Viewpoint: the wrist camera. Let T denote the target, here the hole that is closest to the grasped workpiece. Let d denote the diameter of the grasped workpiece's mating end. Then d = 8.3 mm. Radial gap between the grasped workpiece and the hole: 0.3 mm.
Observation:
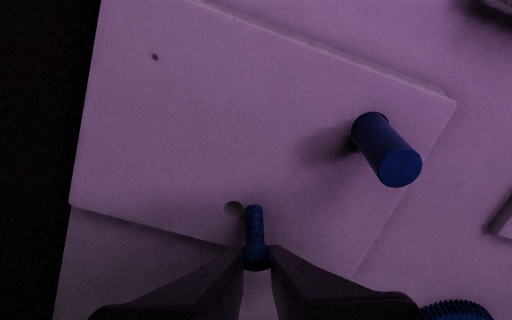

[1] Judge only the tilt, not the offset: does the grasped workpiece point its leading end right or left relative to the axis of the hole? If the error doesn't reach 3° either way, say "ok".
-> ok
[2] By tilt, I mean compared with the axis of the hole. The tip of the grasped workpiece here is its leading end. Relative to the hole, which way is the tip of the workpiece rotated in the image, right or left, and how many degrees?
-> Left, 2 degrees
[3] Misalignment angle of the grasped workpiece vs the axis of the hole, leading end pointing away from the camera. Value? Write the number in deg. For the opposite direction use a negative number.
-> -26
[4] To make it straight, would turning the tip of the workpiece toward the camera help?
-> No
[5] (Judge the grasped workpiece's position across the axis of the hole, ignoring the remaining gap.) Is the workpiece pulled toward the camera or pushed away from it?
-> pulled
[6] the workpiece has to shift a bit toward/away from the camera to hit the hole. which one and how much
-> away, 2.3 mm
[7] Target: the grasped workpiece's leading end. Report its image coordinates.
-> (254, 208)
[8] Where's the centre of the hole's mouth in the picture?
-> (233, 209)
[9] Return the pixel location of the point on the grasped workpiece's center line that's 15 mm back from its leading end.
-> (255, 237)
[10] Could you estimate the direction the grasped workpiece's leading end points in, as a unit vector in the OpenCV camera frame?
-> [-0.05, -0.79, 0.61]
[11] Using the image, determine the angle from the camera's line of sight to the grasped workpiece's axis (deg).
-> 60°
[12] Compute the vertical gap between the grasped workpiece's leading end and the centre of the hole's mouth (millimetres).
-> 3.2 mm
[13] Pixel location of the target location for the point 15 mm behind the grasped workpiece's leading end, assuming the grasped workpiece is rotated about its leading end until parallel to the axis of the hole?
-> (254, 228)
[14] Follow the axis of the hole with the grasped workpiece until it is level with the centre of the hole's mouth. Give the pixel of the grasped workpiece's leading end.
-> (253, 204)
